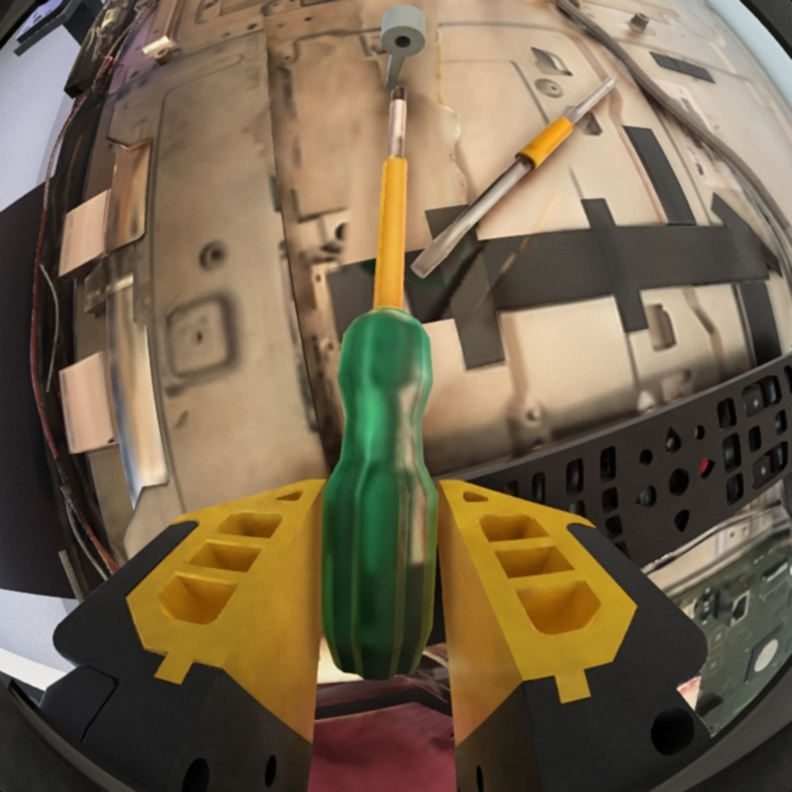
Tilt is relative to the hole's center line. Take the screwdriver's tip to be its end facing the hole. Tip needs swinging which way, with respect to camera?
Toward the camera.

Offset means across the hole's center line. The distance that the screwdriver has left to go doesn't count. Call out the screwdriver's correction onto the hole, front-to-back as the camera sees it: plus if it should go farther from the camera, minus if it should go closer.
-7.1 mm

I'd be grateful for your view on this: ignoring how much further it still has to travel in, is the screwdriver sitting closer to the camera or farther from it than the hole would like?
farther
